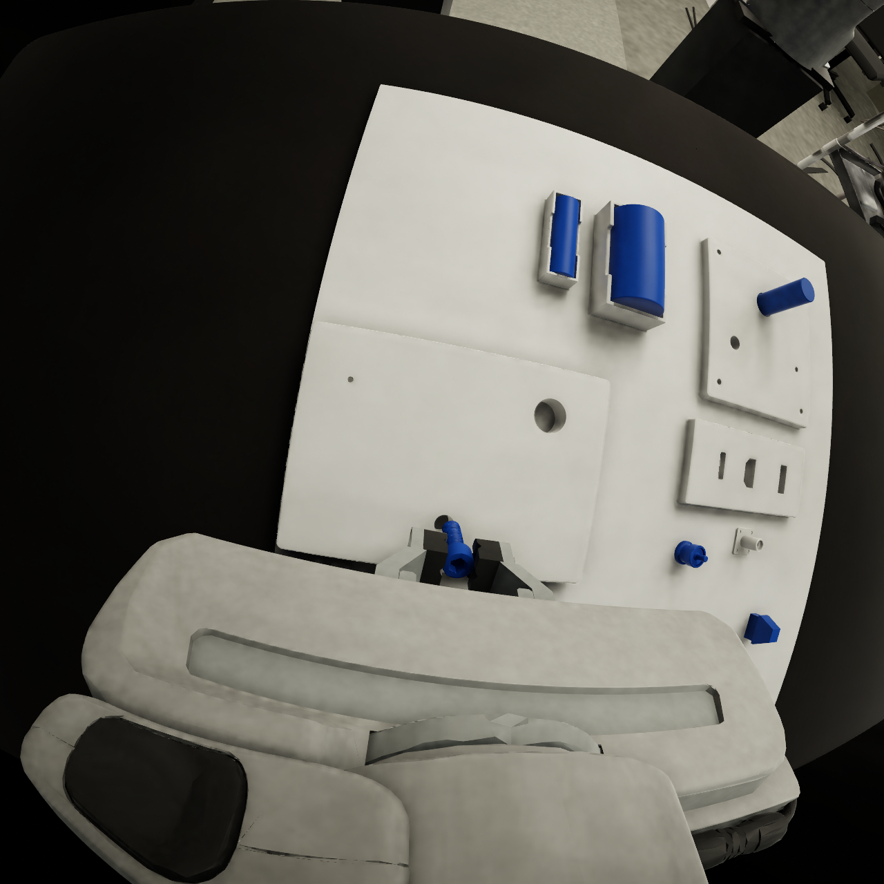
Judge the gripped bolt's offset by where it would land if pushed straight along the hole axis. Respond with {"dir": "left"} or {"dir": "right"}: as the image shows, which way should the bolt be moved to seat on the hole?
{"dir": "left"}
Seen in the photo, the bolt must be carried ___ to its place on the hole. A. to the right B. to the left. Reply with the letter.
B
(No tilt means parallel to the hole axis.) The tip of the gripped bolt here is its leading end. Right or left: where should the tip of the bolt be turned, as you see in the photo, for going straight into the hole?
left
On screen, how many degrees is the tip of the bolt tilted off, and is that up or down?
22.9°, up
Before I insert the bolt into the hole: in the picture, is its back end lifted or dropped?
Dropped
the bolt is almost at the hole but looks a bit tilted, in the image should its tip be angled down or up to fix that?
its tip should be angled down.
